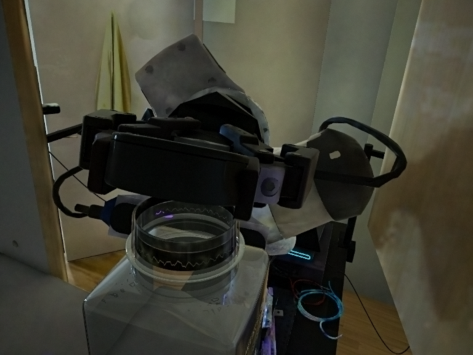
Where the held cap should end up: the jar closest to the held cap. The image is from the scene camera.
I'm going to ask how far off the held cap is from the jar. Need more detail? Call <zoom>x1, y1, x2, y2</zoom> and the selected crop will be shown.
<zoom>0, 90, 240, 330</zoom>
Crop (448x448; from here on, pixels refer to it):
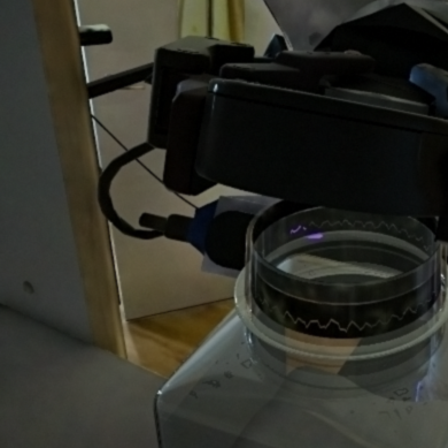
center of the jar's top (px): [348, 229]
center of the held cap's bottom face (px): [325, 190]
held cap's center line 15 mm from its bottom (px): [337, 121]
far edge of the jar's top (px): [347, 184]
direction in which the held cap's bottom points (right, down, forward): [-0.18, 0.98, 0.05]
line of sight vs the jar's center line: 59.7°
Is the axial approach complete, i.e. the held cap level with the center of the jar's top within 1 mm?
no
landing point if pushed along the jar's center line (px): [326, 260]
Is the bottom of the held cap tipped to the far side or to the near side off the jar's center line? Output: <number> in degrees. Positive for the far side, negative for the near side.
-20.7
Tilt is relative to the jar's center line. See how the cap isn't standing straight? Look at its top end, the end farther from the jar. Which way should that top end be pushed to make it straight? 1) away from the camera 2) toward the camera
2
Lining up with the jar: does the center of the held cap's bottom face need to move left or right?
right
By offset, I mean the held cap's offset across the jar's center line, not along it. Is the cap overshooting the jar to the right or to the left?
left
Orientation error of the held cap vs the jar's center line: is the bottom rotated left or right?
left
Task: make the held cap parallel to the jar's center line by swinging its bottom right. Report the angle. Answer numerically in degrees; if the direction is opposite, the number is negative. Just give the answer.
9.8
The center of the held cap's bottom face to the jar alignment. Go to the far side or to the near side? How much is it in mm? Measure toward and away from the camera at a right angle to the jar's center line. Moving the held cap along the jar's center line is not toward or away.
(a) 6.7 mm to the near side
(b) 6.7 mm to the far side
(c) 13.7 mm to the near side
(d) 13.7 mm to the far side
d
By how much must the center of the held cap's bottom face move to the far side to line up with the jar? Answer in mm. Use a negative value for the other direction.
13.7
